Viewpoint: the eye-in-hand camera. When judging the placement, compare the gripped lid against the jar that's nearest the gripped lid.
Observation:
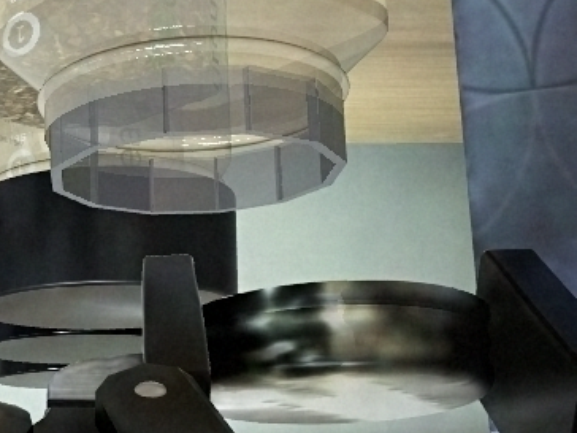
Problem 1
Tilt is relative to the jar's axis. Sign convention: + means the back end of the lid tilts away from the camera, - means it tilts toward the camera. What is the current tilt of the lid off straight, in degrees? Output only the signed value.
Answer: -5

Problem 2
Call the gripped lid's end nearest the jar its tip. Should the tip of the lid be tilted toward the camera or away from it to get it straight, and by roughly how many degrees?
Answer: Toward the camera, 5°

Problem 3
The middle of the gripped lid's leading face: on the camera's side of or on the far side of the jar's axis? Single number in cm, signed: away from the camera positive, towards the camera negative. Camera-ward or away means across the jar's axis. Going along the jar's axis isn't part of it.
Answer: 2.5

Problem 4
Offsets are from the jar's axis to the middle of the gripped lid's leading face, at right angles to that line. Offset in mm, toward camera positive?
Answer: -25 mm

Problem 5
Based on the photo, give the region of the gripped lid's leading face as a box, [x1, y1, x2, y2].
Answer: [178, 279, 489, 355]

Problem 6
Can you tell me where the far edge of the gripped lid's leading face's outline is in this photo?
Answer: [325, 354]

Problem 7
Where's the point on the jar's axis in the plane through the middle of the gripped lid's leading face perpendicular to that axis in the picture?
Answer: [198, 297]

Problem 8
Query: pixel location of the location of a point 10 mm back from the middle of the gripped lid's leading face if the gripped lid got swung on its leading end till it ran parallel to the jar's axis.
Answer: [334, 390]

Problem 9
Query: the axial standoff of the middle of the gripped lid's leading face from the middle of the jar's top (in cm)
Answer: 1.6 cm

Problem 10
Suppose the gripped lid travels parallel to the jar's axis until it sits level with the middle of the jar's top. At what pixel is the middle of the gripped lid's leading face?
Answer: [323, 216]

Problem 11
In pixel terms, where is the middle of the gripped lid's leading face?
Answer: [330, 321]

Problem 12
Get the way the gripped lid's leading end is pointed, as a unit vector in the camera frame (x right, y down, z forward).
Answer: [0.00, -0.96, 0.28]

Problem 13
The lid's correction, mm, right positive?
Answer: -17 mm

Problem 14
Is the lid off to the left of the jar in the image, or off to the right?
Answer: It's off to the right.

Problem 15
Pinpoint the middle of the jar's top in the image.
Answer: [194, 177]

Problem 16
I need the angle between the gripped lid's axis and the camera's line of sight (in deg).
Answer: 76°

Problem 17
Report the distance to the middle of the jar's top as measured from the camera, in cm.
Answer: 15.3 cm
